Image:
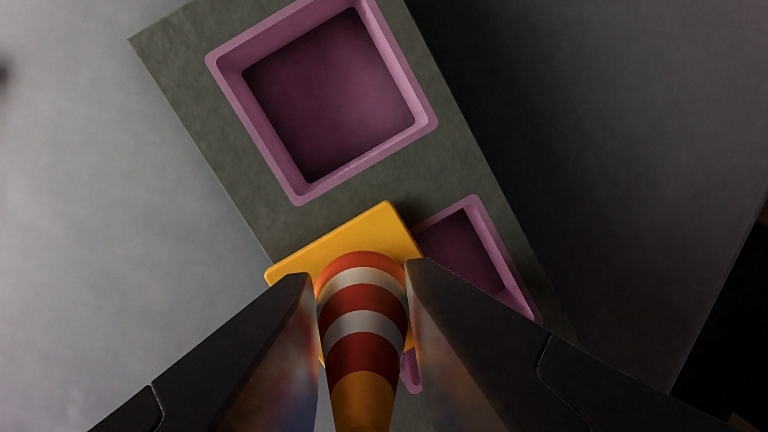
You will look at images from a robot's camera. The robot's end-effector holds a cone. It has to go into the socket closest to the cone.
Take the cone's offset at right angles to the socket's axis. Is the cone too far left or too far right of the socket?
left

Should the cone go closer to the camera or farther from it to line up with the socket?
Farther

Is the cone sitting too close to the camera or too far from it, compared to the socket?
Too close
